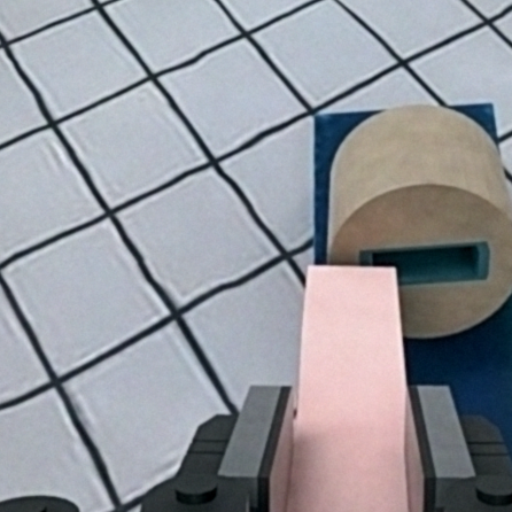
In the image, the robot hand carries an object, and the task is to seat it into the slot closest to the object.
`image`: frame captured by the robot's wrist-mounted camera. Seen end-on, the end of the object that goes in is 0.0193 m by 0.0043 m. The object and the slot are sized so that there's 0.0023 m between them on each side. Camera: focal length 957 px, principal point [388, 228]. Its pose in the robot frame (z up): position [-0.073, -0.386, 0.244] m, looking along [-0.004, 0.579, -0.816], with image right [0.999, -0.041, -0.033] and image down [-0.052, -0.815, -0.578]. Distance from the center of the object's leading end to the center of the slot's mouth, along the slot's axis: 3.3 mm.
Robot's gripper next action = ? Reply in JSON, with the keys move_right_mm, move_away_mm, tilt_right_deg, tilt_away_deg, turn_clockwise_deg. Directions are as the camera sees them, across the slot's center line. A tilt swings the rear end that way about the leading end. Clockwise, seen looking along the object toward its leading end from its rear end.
{"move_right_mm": 16.0, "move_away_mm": 1.3, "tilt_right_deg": 0, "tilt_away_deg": 3, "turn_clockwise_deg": -6}
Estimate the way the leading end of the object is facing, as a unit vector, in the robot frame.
[0.00, 0.92, -0.38]
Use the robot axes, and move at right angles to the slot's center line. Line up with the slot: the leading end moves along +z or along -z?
-z
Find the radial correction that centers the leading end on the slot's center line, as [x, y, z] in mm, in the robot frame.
[16.0, -0.5, -1.3]
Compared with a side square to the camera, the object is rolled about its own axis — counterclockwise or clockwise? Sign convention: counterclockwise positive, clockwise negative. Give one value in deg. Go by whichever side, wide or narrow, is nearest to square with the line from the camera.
+0.1
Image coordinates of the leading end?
[352, 273]
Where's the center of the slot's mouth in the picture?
[425, 265]
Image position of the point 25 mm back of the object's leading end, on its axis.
[350, 346]
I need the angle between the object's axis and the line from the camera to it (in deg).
34.9
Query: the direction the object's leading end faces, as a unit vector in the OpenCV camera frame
[-0.02, -0.53, 0.85]
